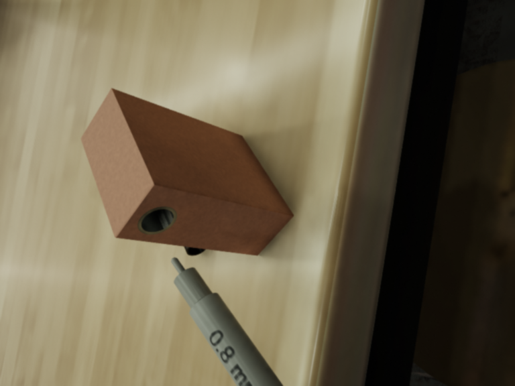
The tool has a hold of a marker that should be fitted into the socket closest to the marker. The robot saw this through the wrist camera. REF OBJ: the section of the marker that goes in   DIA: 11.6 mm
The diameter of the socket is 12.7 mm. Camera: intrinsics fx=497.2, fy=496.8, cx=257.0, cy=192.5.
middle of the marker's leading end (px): (172,258)
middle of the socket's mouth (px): (157,220)
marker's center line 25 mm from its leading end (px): (211,314)
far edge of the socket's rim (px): (161,230)
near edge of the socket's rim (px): (153,211)
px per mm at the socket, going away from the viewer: 1.6
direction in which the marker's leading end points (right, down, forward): [-0.58, -0.69, 0.44]
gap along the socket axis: 20.0 mm
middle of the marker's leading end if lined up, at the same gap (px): (174,261)
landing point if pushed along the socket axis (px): (155,217)

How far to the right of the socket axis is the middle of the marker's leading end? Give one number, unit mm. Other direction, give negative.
-0.2

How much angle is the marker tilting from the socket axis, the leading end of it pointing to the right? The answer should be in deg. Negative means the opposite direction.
-10.0

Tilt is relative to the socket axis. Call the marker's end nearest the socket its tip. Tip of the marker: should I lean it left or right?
Right.

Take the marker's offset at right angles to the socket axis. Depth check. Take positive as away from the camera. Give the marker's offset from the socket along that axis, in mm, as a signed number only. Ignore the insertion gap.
-2.4

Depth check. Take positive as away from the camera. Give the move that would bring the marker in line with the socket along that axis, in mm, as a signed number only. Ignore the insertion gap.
+2.4

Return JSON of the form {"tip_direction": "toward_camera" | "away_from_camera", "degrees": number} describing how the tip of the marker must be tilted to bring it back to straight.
{"tip_direction": "away_from_camera", "degrees": 7.3}
